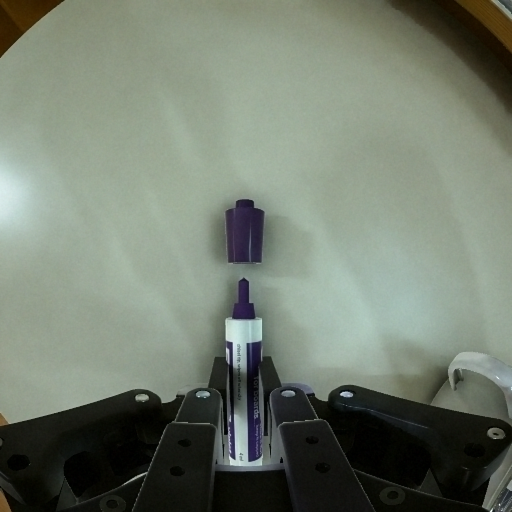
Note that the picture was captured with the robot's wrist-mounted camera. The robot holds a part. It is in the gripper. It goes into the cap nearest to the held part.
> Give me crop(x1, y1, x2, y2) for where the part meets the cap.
crop(200, 240, 300, 340)
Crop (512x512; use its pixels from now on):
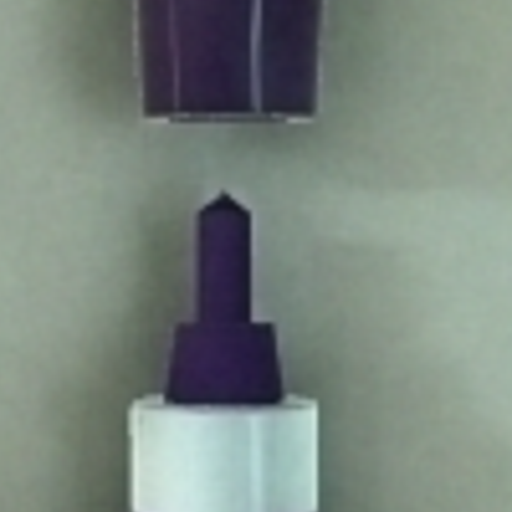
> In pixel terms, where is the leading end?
[223, 191]
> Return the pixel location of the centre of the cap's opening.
[228, 119]
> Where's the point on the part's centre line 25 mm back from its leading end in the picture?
[224, 465]
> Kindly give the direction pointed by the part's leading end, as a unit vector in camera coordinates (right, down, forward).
[0.00, -0.99, 0.15]
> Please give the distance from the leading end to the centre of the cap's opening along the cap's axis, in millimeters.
6.4 mm
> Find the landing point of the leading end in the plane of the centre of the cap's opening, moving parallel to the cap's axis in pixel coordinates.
[223, 120]
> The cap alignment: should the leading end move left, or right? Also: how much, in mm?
right, 0.5 mm
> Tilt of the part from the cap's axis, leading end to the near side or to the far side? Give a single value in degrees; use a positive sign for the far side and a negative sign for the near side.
4
